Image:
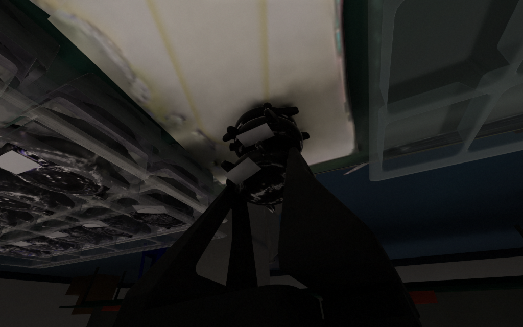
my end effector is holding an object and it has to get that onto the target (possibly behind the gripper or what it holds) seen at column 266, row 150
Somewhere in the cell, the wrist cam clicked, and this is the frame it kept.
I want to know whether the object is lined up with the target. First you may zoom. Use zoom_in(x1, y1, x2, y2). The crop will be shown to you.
zoom_in(210, 90, 330, 210)
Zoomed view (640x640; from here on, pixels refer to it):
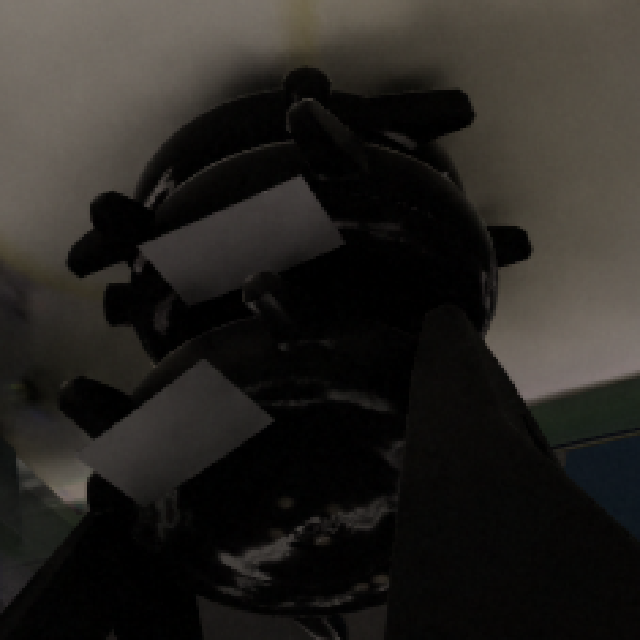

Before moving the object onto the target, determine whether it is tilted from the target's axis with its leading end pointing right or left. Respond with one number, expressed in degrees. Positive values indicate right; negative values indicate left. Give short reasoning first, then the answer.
Leading end at (302, 447)
10 mm back along its center line: (303, 508)
If it were straight, that would be at (305, 519)
The difference has a component of 1.3 px left
At about 8.67 px/mm, that's 1.3 / 8.67 = 0.1 mm
Its tail end leans asin(0.1 / 10) = 1° that way, so its leading end points right
So: +1

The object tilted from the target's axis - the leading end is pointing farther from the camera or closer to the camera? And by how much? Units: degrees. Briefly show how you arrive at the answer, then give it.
If it were straight, the object would be seen about 56° from end-on
It's seen about 44° from end-on
Its tail end leans 56 - 44 = 12° closer to the camera, so its leading end points farther from the camera
So: 12 degrees farther

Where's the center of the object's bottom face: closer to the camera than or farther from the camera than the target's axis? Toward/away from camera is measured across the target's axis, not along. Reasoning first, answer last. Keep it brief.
Leading end at (302, 447), target at (301, 325)
Gap along the axis ≈ 8.9 mm
Pushed straight on, it lands at (299, 389)
Its miss has a component of 63.6 px farther from the camera
Scale that way ≈ 5.13 px/mm
Offset = 63.6 / 5.13 = 12.4 mm
So: Farther
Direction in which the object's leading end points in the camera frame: [0.00, -0.66, 0.75]
